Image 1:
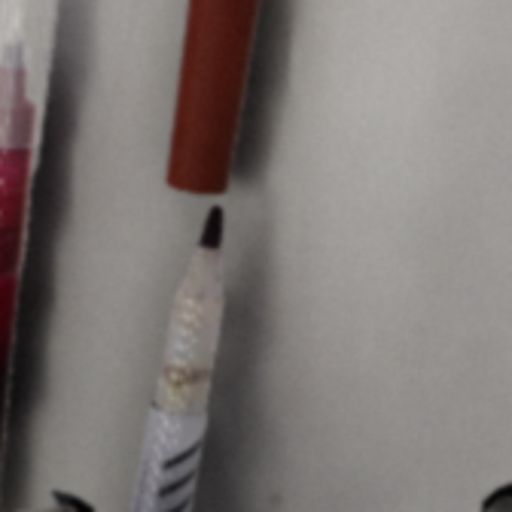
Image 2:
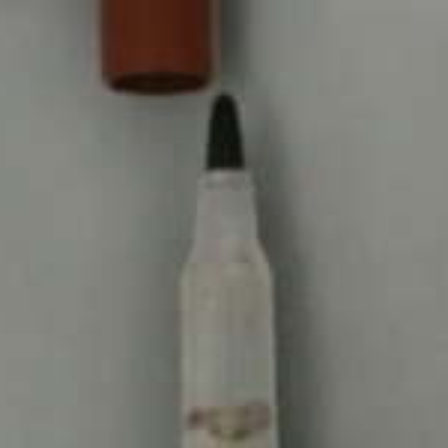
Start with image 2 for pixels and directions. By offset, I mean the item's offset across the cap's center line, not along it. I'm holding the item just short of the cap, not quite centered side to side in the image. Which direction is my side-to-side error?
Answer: Rightward.
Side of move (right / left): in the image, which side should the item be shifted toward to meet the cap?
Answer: Left
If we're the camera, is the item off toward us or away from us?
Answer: toward us
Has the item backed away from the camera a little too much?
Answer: No
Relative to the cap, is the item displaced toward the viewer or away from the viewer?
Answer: Toward the viewer
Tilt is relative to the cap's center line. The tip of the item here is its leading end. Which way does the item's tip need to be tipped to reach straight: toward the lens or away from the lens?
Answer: Toward the lens, by 4°.
